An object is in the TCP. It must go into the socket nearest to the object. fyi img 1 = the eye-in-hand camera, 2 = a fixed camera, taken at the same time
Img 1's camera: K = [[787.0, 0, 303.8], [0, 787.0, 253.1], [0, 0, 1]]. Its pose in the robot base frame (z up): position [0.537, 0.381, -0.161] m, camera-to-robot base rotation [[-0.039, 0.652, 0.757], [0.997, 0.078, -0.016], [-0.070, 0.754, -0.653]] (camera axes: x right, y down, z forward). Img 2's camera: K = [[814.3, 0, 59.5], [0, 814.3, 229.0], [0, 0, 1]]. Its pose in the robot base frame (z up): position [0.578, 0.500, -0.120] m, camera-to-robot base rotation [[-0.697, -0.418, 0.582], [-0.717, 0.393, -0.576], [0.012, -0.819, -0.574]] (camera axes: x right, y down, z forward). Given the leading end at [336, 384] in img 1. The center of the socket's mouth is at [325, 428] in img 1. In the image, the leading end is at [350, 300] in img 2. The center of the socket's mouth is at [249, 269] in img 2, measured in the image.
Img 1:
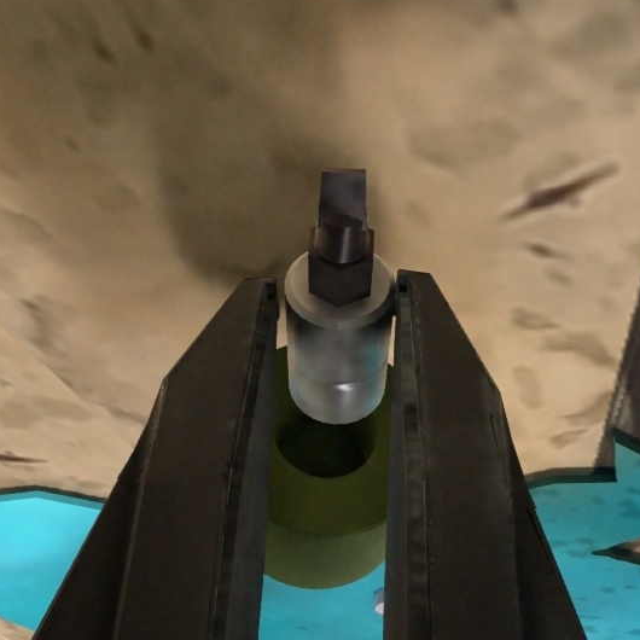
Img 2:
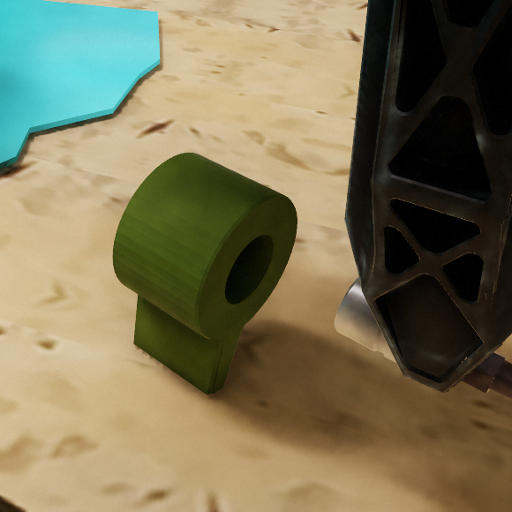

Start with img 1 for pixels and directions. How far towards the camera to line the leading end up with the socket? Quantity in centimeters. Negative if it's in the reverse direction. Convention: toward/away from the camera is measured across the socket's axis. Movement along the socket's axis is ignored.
-0.51
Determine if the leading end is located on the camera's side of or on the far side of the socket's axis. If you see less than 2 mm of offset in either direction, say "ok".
camera's side
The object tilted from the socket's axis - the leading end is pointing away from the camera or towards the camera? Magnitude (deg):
towards, 1.1°
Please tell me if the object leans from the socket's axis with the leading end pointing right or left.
right
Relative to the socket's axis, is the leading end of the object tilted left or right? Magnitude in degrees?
right, 4.5°
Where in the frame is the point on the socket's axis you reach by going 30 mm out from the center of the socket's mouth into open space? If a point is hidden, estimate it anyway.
[346, 306]
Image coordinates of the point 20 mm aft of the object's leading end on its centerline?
[340, 278]
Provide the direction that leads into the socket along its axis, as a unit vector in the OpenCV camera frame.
[-0.06, 0.65, 0.76]
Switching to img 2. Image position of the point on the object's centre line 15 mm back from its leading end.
[433, 342]
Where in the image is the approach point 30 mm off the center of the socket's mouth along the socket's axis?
[390, 348]
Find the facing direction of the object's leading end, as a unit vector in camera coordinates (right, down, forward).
[-0.73, -0.42, 0.54]
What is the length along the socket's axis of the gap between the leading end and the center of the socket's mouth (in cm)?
2.08 cm
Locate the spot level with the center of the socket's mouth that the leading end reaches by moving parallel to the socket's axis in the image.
[253, 248]
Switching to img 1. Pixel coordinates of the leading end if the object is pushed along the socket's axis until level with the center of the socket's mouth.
[323, 460]
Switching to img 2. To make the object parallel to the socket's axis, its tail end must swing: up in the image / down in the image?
down
